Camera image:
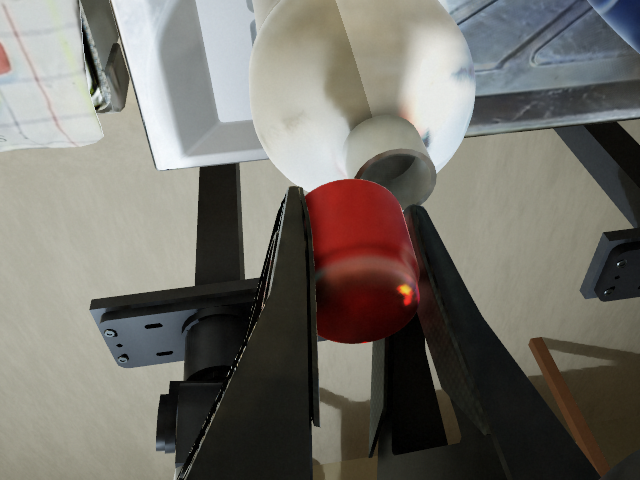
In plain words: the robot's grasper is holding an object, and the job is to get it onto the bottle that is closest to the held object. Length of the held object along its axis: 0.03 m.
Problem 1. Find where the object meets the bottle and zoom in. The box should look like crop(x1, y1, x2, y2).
crop(230, 90, 510, 370)
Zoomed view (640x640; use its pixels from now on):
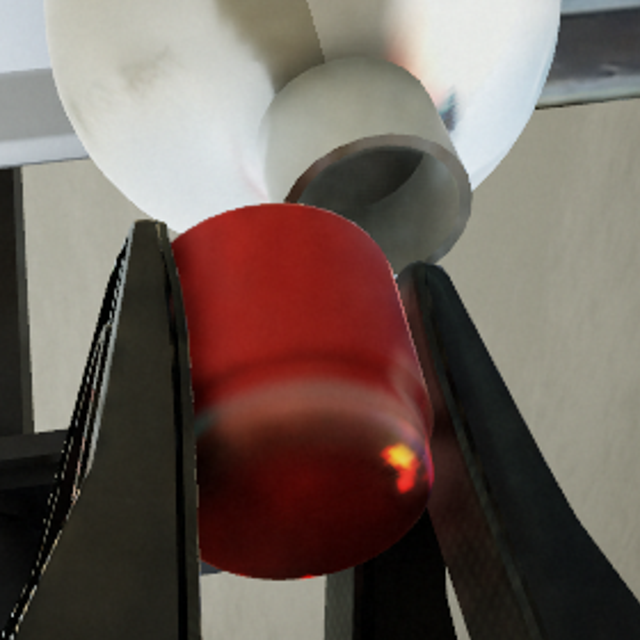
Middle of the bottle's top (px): (375, 217)
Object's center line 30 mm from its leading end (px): (303, 512)
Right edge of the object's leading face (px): (388, 261)
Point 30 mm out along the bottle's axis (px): (447, 404)
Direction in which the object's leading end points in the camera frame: [-0.09, -0.69, 0.72]
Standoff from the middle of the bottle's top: 8.3 mm
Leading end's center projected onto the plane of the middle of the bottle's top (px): (252, 250)
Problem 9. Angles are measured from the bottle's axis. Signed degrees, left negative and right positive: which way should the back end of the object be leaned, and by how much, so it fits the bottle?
+2.8°
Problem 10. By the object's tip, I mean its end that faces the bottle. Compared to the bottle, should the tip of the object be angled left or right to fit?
Left.
